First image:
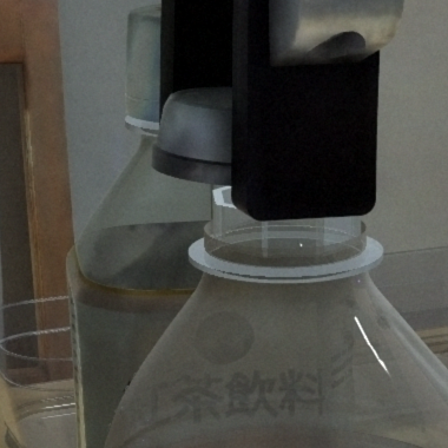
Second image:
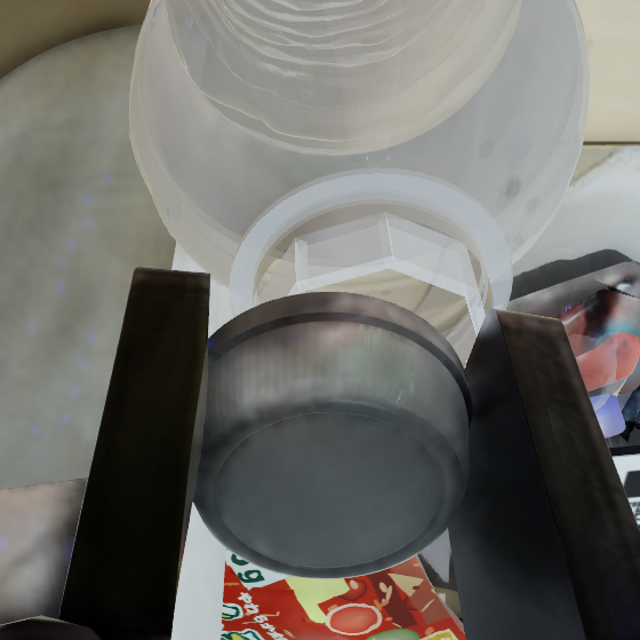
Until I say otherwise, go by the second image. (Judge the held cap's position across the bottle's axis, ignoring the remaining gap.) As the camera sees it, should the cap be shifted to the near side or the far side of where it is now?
the near side

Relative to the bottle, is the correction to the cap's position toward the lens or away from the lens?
Toward the lens

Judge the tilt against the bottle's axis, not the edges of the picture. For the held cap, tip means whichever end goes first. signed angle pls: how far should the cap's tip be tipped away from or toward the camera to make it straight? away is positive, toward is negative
-4.2°

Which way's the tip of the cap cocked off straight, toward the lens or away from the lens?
Away

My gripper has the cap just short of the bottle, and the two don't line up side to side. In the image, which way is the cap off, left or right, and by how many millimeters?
Left, 5.8 mm

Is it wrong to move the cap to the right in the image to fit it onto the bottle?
No
